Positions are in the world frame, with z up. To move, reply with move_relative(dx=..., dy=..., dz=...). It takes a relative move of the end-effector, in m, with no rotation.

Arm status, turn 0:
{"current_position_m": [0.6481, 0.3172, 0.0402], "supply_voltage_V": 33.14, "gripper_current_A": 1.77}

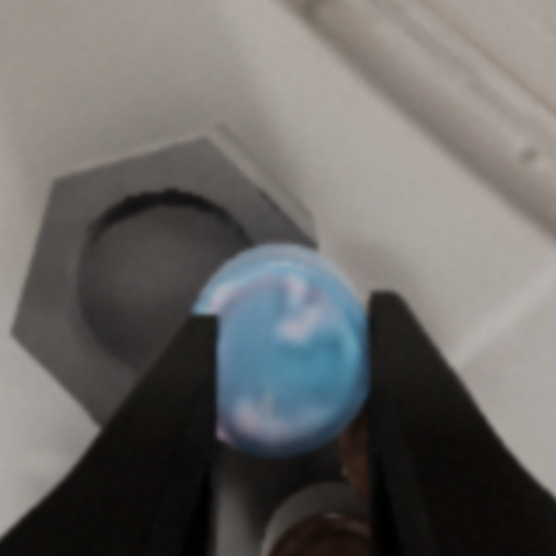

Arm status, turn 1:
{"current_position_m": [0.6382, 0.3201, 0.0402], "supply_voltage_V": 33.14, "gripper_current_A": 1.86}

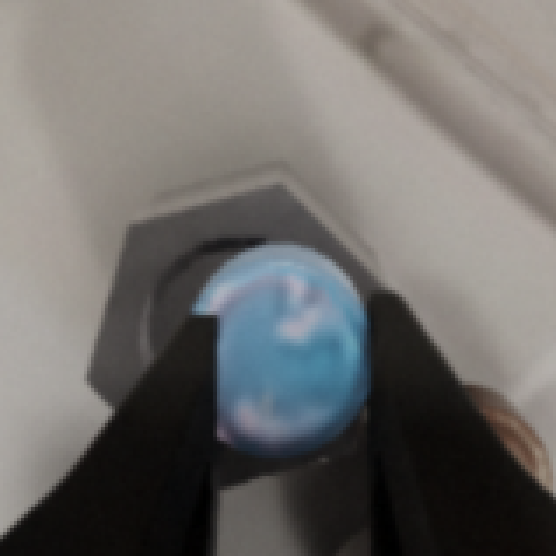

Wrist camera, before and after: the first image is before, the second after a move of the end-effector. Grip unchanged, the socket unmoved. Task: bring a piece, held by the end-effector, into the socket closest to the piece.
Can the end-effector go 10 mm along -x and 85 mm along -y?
move_relative(dx=-0.0100, dy=-0.0850, dz=0.0000)
